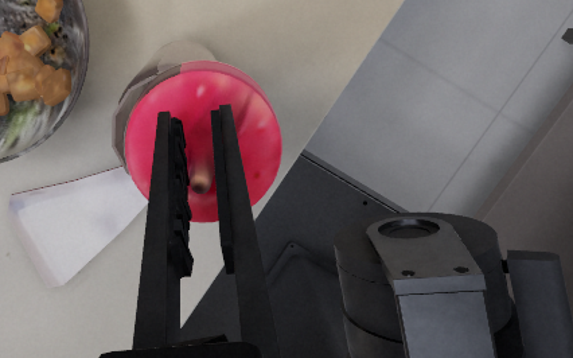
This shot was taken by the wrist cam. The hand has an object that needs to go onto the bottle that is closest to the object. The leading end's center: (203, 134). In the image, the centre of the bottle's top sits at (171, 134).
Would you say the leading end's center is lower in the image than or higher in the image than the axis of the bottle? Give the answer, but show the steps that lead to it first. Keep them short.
Leading end at (203, 134), bottle at (171, 134)
Gap along the axis ≈ 14.0 mm
Pushed straight on, it lands at (203, 127)
Its miss has a component of 6.7 px up in the image
Scale that way ≈ 2.19 px/mm
Offset = 6.7 / 2.19 = 3.1 mm
So: higher
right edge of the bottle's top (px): (232, 134)
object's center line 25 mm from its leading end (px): (200, 149)
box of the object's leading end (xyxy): [130, 60, 277, 204]
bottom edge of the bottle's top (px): (172, 192)
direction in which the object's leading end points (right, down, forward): [0.04, -0.16, 0.99]
